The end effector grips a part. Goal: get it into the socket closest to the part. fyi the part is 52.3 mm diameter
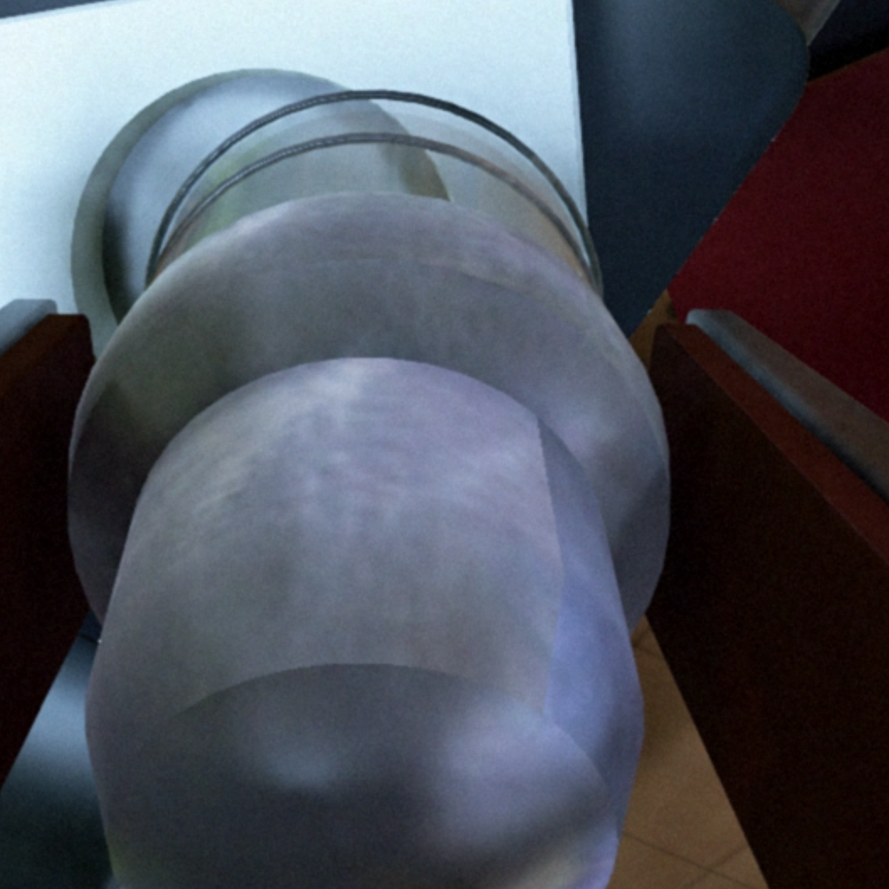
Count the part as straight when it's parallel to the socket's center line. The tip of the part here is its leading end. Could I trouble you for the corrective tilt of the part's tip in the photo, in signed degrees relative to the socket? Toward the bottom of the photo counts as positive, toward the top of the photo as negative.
+8°
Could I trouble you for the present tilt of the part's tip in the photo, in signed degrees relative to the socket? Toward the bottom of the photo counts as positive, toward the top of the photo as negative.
-8°
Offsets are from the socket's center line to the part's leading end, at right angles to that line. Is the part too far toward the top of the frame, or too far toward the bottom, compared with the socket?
Too far toward the bottom
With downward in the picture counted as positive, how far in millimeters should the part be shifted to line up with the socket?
-2.6 mm
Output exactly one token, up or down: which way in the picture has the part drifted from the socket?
down
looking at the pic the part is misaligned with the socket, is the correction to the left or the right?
to the left
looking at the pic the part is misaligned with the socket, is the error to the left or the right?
to the right
